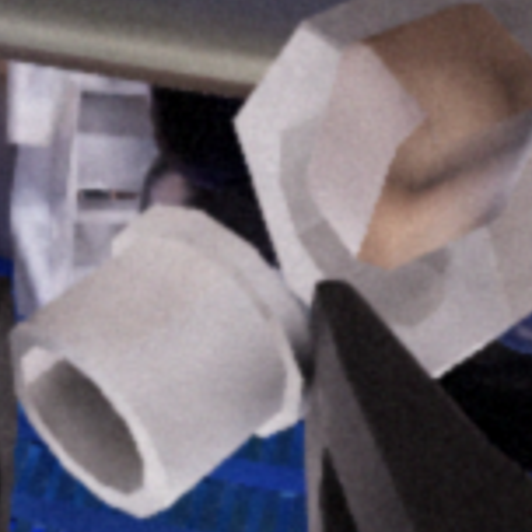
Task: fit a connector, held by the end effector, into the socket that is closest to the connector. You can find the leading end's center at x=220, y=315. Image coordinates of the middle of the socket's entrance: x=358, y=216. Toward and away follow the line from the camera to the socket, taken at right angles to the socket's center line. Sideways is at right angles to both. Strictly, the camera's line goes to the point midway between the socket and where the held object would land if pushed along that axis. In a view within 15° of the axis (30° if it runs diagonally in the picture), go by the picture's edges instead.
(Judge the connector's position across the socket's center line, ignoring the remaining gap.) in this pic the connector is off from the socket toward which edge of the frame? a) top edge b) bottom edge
b
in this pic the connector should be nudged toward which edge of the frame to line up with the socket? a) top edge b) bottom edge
a
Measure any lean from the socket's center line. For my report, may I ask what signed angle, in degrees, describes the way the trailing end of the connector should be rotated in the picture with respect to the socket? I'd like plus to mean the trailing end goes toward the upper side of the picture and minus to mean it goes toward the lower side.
+9°
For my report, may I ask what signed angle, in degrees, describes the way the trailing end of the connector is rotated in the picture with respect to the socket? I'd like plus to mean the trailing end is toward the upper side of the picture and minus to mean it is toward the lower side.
-9°
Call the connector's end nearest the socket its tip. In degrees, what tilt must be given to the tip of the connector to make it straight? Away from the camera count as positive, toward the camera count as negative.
-4°
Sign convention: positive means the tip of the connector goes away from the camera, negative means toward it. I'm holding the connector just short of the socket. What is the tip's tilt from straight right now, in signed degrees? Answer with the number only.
4
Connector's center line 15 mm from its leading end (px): x=100, y=408
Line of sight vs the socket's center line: 57°
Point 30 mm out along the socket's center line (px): x=103, y=352
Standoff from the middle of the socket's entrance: 18.3 mm
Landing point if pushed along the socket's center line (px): x=367, y=234
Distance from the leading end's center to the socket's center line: 2.0 mm
